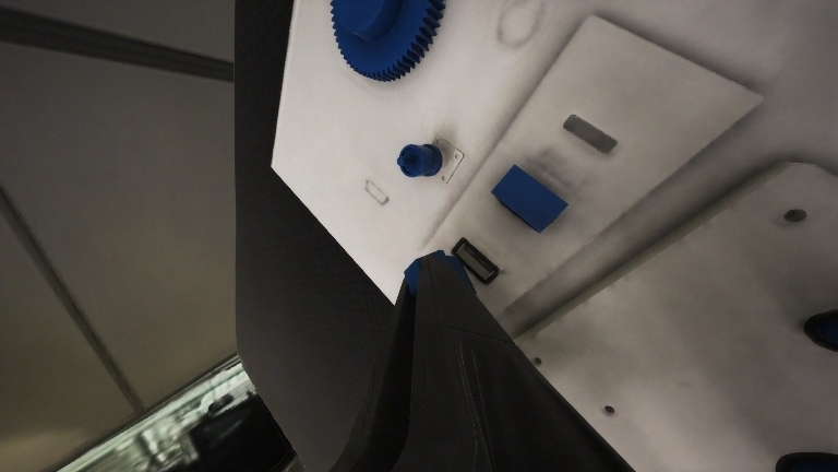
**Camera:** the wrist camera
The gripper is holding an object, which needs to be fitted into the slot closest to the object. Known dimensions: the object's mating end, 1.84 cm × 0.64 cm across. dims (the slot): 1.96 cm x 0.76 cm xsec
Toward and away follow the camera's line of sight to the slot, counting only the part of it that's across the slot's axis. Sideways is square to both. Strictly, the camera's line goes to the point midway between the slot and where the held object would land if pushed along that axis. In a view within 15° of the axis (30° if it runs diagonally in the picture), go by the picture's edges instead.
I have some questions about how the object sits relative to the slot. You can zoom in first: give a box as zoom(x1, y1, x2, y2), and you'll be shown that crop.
zoom(400, 200, 530, 330)
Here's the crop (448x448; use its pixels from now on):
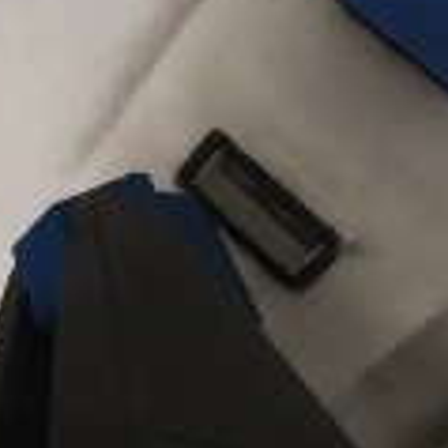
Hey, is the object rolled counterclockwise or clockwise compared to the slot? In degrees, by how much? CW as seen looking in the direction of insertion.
Clockwise, 5.9°
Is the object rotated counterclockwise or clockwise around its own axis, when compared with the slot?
Clockwise
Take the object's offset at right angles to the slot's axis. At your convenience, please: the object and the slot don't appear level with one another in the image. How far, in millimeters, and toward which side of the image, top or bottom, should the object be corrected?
Toward the top, 1.8 mm
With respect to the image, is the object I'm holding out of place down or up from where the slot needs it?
down
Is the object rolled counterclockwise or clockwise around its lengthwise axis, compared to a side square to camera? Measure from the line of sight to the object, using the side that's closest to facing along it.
Counterclockwise
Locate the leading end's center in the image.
(214, 269)
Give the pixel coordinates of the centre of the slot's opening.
(254, 212)
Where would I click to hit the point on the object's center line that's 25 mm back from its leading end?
(56, 265)
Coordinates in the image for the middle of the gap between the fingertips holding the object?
(91, 242)
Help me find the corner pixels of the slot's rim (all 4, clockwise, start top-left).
(217, 146), (325, 245), (291, 279), (188, 182)
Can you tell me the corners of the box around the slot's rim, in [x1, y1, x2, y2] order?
[188, 146, 325, 279]
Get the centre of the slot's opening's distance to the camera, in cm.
12.0 cm
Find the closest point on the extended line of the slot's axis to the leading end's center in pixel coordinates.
(206, 255)
